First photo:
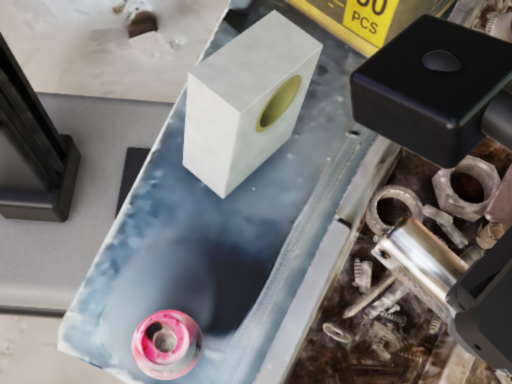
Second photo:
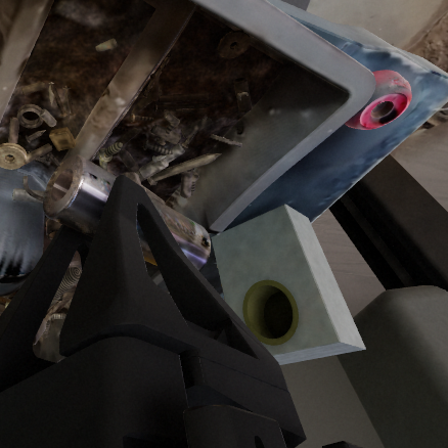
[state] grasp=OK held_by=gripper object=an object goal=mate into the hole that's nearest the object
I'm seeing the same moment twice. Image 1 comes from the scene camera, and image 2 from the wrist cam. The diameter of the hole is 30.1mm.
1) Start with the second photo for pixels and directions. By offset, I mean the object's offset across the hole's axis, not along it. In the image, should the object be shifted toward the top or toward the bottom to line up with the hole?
Toward the bottom
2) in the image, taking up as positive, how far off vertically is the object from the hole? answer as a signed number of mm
+17.0 mm
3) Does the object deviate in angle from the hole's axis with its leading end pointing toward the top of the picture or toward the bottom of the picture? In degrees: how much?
down, 3°
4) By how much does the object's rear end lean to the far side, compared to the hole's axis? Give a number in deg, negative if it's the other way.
-1
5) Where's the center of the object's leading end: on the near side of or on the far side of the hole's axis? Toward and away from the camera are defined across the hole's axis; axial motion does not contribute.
near side
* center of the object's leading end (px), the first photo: [388, 231]
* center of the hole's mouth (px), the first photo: [278, 104]
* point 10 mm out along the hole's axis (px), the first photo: [293, 115]
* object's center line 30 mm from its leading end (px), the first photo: [436, 273]
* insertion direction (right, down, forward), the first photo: [-0.75, -0.62, 0.22]
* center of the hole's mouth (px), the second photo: [268, 311]
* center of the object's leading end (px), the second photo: [189, 249]
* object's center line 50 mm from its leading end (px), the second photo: [118, 215]
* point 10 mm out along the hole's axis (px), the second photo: [260, 308]
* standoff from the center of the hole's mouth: 84.4 mm
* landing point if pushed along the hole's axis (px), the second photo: [276, 283]
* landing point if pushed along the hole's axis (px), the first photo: [261, 130]
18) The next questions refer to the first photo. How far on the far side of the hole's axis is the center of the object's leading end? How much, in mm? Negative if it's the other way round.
4.9
